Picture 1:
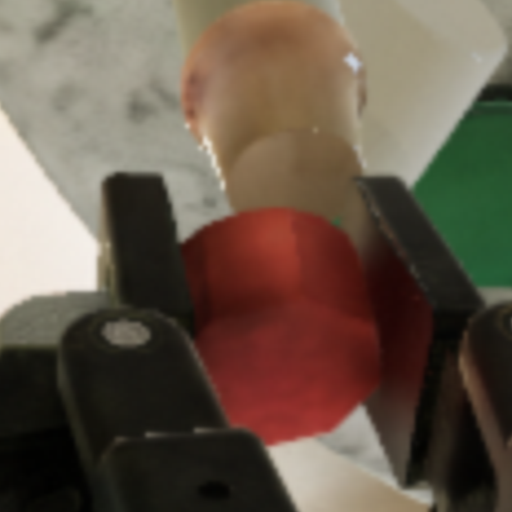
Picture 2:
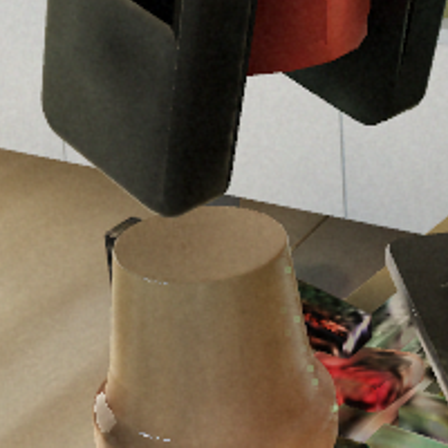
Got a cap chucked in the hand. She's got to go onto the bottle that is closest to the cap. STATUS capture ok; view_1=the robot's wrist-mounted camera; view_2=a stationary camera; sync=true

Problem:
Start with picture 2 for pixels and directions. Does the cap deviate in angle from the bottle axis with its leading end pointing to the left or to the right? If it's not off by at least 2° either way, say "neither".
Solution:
neither

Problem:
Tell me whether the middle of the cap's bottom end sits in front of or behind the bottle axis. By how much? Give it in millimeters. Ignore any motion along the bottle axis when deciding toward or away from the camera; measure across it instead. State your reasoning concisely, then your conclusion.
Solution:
Picture 2: leading end at [247, 36], bottle at [199, 241]
Picture 1: leading end at [259, 286], bottle at [295, 183]
Let g be the gap along the axis, d the offset away from picture 2's camera, and s the offset to the right in picture 2
s ≈ 6.4 mm
In picture 2 it looks 20.1 mm out along the axis: 0.9 g + 0.43 d - 0.01 s = 20.1
In picture 1 it looks -6.5 mm across the axis (right is positive): -0.86 d - 0.51 s = -6.5
Solving: g = 20.6 mm, d = 3.8 mm
Answer: 3.8 mm behind

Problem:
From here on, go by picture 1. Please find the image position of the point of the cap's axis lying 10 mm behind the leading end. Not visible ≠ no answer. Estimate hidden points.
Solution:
[270, 349]

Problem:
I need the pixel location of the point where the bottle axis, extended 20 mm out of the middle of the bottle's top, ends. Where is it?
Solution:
[318, 292]

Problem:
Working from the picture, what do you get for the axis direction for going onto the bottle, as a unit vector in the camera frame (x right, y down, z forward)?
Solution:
[0.02, -0.55, 0.83]

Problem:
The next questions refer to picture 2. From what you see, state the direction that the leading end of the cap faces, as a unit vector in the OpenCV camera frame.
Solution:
[0.07, 0.96, 0.28]

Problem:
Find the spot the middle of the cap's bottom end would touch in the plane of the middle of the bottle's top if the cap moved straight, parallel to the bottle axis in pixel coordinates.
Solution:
[259, 221]

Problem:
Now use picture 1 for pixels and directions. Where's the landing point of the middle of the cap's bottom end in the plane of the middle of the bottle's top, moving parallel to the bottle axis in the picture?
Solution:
[240, 174]

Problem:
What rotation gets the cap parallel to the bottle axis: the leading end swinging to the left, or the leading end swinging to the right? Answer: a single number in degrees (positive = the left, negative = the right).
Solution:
0
